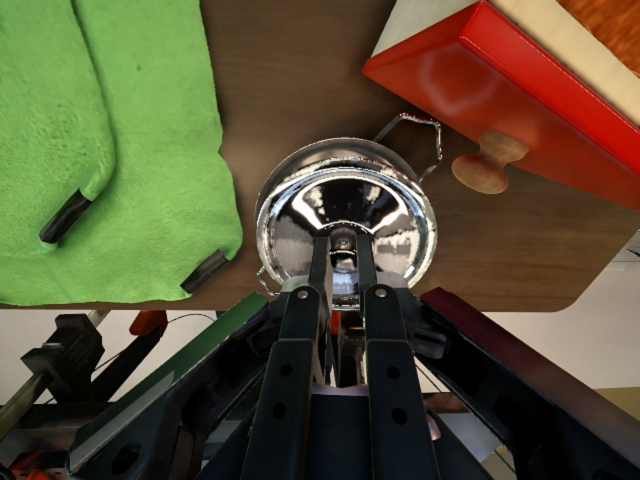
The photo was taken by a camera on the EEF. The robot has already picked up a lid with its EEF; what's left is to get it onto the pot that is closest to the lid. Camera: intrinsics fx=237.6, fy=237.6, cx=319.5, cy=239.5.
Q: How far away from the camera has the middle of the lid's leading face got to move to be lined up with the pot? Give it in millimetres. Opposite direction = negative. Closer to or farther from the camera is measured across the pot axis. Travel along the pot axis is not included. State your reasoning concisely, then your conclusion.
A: Leading end at [343, 246], pot at [340, 228]
Gap along the axis ≈ 10.8 mm
Pushed straight on, it lands at [341, 236]
Its miss has a component of 8.3 px away from the camera
Scale that way ≈ 1.45 px/mm
Offset = 8.3 / 1.45 = 5.7 mm
Answer: -5.7
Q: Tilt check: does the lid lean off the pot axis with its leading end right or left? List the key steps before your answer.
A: Leading end at [343, 246]
10 mm back along its center line: [343, 257]
If it were straight, that would be at [346, 257]
The difference has a component of 2.5 px left
At about 1.91 px/mm, that's 2.5 / 1.91 = 1.3 mm
Its back end leans asin(1.3 / 10) = 7° that way, so its leading end points right
Answer: Right
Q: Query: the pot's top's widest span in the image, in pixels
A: 172 px
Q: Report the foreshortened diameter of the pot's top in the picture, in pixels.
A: 151 px
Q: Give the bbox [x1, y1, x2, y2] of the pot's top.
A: [254, 136, 424, 290]
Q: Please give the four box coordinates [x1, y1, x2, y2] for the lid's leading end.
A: [256, 156, 436, 307]
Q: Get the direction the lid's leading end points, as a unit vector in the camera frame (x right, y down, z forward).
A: [0.08, -0.53, 0.84]
